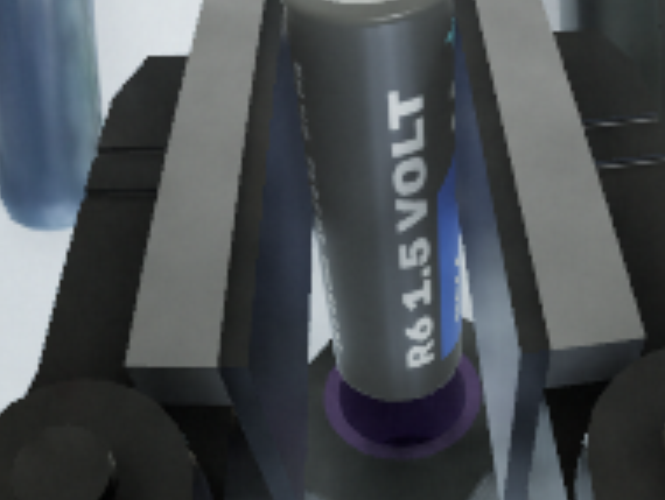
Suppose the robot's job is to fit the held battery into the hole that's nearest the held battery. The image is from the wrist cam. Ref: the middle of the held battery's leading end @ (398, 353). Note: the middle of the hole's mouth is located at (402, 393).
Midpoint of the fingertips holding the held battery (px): (377, 120)
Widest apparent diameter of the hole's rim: 128 px
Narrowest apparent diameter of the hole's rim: 102 px
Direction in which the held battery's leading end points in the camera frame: [0.04, 0.84, 0.54]
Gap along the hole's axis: 7.2 mm
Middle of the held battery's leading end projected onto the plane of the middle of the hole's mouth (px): (401, 389)
